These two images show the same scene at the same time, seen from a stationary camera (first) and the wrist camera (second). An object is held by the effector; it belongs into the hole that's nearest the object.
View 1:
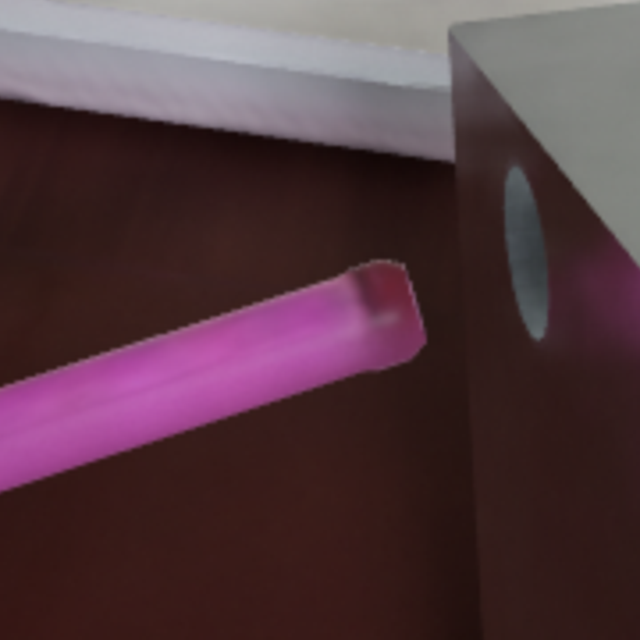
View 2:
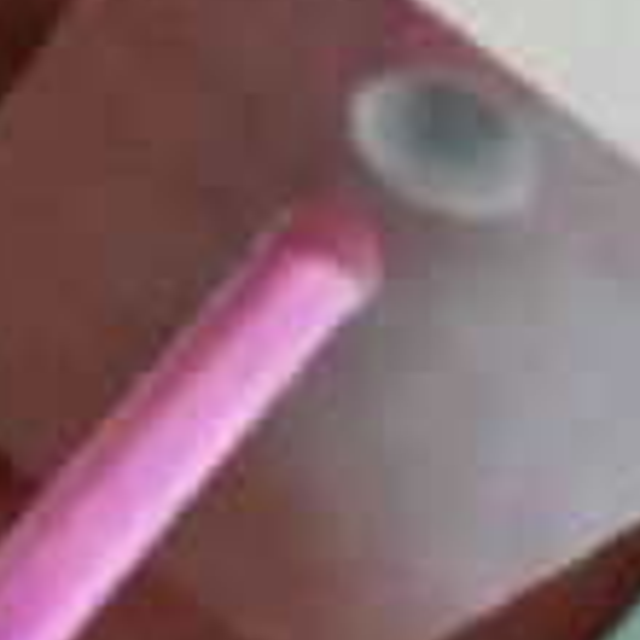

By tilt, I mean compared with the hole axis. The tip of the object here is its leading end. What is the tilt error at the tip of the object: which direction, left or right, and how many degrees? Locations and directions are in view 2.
Right, 8°

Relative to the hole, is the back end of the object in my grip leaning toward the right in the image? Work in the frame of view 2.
No

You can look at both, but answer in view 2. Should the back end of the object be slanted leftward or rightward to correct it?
It should be slanted rightward.

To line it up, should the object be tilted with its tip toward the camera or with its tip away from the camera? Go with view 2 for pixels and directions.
Tilt it 12° with its tip away from the camera.

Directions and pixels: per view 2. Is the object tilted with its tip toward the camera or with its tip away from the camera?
It's tilted 12° with its tip toward the camera.

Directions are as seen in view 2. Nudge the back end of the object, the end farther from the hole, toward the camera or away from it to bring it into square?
Toward the camera

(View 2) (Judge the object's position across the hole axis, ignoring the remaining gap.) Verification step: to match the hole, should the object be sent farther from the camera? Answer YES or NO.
NO

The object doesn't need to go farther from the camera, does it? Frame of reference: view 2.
No, it doesn't.

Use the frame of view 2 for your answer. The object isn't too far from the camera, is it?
Yes, it is.

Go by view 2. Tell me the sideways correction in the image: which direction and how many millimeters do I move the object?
Right, 3 mm

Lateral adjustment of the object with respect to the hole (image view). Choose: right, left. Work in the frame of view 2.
Right
